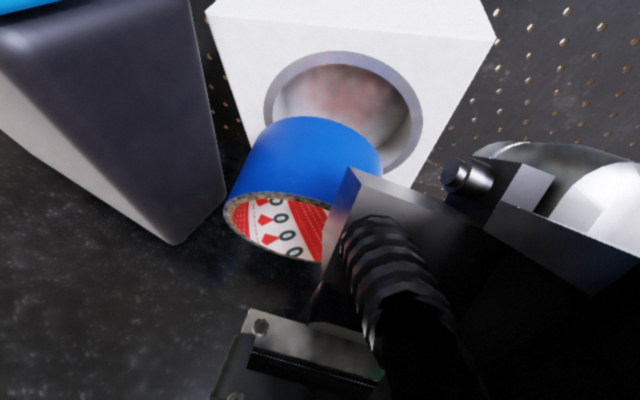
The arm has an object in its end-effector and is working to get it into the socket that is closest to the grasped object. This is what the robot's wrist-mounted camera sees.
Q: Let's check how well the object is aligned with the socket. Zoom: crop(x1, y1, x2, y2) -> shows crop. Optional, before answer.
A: crop(230, 40, 490, 300)
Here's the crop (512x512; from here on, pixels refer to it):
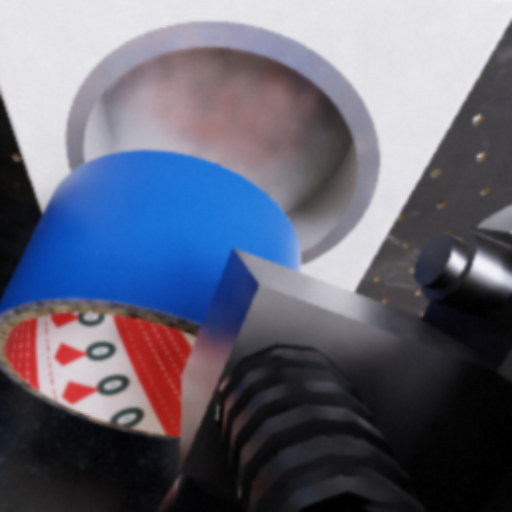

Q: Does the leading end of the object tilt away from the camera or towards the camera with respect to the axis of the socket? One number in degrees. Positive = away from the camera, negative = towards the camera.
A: 1

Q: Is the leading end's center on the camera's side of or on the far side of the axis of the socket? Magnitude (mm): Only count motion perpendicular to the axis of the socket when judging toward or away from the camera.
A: Far side, 18.6 mm
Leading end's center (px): (170, 256)
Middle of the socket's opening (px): (214, 184)
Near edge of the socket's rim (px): (249, 51)
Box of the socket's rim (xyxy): [83, 47, 357, 268]
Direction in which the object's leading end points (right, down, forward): [0.19, -0.83, 0.53]
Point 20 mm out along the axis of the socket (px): (204, 230)
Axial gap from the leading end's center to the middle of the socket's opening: 17.3 mm
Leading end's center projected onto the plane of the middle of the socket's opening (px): (180, 218)
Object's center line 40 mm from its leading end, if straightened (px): (143, 363)
